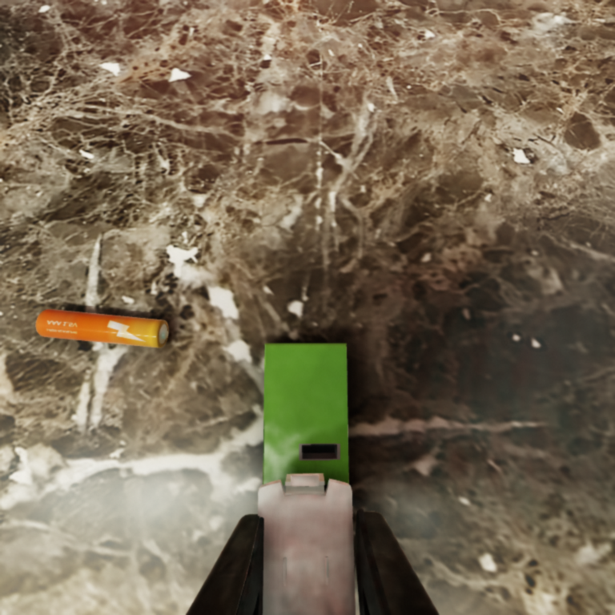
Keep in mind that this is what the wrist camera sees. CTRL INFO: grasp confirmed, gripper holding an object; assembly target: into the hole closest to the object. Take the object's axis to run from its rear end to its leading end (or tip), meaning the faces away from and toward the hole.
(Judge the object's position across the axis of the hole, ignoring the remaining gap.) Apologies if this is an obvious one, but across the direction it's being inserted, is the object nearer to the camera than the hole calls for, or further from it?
further
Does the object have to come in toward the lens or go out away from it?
in
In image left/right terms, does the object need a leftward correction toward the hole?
No
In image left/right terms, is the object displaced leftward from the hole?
Yes
